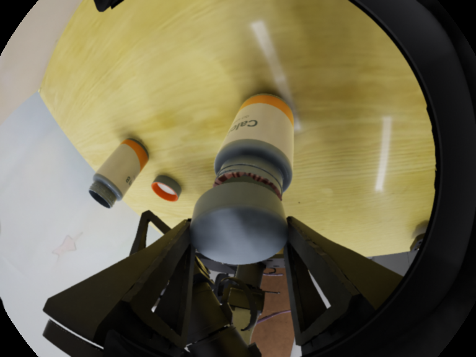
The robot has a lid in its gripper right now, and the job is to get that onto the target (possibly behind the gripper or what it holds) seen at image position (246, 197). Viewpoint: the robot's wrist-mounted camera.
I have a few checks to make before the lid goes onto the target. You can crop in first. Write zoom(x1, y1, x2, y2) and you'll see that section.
zoom(160, 130, 330, 300)
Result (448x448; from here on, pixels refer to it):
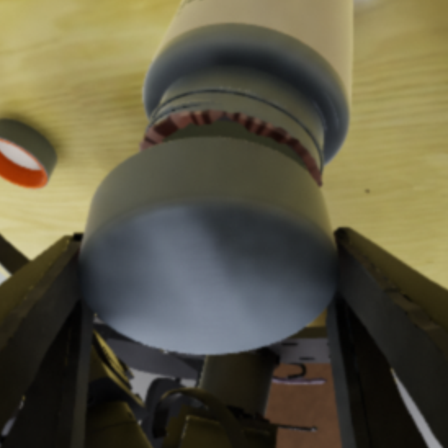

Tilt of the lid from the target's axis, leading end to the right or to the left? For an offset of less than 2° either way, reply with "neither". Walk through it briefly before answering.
Leading end at (208, 232)
10 mm back along its center line: (208, 269)
If it were straight, that would be at (196, 274)
The difference has a component of 10.2 px to the right
At about 5.04 px/mm, that's 10.2 / 5.04 = 2.0 mm
Its tail end leans asin(2.0 / 10) = 12° that way, so its leading end points to the left
Final answer: Left

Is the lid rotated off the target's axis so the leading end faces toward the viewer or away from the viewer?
Away

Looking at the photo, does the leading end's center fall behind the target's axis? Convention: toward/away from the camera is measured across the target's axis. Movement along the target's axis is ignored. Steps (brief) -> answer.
Leading end at (208, 232), target at (228, 178)
Gap along the axis ≈ 11.3 mm
Pushed straight on, it lands at (219, 189)
Its miss has a component of 12.7 px away from the viewer
Scale that way ≈ 2.56 px/mm
Offset = 12.7 / 2.56 = 5.0 mm
Final answer: Yes
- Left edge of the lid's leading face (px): (88, 216)
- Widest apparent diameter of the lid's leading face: 239 px
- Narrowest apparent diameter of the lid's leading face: 164 px
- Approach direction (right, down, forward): [0.23, -0.73, 0.64]
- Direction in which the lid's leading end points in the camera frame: [0.00, -0.58, 0.82]
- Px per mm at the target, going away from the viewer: 2.7
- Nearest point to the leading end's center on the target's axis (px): (216, 222)
